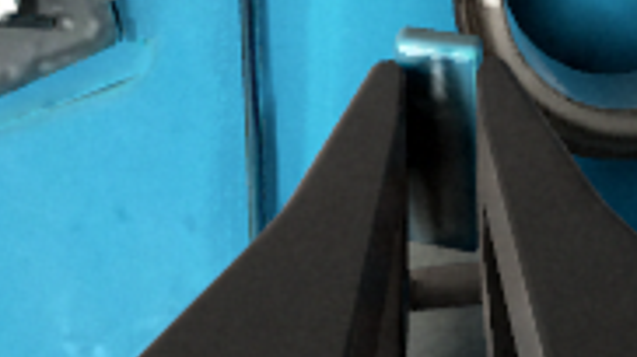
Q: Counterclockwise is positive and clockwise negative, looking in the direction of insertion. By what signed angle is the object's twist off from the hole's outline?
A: -17°
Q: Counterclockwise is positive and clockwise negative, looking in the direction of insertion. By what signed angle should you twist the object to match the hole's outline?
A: +17°
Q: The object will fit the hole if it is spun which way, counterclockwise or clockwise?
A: counterclockwise
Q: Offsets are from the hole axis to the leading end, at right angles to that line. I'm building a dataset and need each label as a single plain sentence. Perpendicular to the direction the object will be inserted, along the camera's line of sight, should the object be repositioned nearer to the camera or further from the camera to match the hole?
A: It should be repositioned nearer to the camera.
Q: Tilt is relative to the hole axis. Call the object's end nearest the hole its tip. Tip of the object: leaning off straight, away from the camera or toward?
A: Away
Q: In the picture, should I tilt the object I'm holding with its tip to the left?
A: No
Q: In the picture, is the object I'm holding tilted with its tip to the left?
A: Yes
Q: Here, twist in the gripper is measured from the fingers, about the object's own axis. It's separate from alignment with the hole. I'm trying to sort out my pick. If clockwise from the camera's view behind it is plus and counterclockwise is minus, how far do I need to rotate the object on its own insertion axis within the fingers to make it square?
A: -15°
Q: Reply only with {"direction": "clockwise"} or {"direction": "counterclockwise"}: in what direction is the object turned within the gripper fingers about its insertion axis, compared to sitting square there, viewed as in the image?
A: {"direction": "clockwise"}
